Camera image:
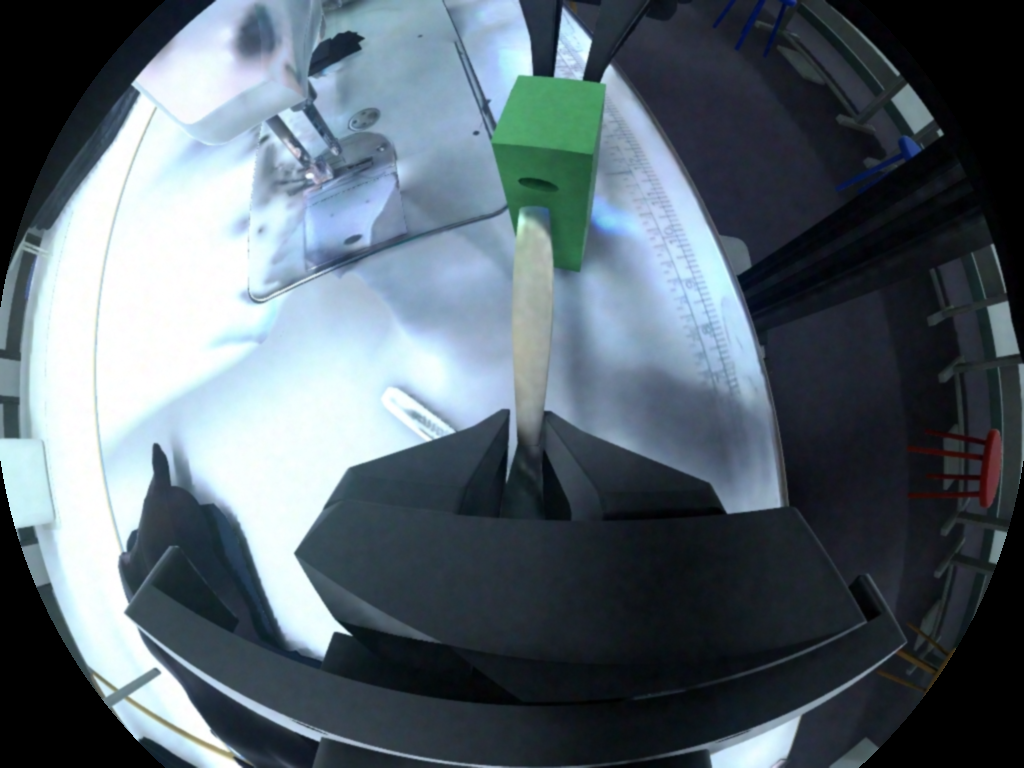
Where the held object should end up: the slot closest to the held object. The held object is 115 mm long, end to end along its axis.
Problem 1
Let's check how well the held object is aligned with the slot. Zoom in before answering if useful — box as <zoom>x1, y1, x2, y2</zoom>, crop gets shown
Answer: <zoom>430, 100, 650, 320</zoom>
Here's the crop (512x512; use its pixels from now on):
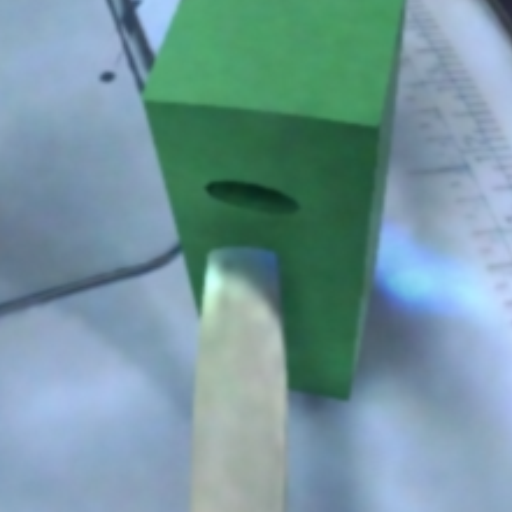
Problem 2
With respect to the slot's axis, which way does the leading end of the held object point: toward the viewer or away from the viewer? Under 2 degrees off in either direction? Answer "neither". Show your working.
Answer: If it were straight, the held object would be seen about 58° from end-on
It's seen about 58° from end-on
Its tail end leans 58 - 58 = 0°
Answer: neither
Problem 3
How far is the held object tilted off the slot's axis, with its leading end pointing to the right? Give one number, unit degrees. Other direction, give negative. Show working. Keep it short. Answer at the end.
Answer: Leading end at (243, 254)
30 mm back along its center line: (239, 444)
If it were straight, that would be at (194, 438)
The difference has a component of 45.5 px to the right
At about 7.51 px/mm, that's 45.5 / 7.51 = 6.1 mm
Its tail end leans asin(6.1 / 30) = 12° that way, so its leading end points to the left
Answer: -12
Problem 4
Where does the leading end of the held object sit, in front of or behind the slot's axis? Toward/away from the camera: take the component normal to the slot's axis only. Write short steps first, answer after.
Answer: Leading end at (243, 254), slot at (252, 197)
Gap along the axis ≈ 5.3 mm
Pushed straight in, it lands at (250, 226)
Its miss has a component of 28.0 px away from the viewer
Scale that way ≈ 3.83 px/mm
Offset = 28.0 / 3.83 = 7.3 mm
Answer: behind
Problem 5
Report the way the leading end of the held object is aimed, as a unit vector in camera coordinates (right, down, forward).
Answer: [0.03, -1.00, 0.07]
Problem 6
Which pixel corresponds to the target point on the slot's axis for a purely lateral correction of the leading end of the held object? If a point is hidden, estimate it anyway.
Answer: (244, 226)
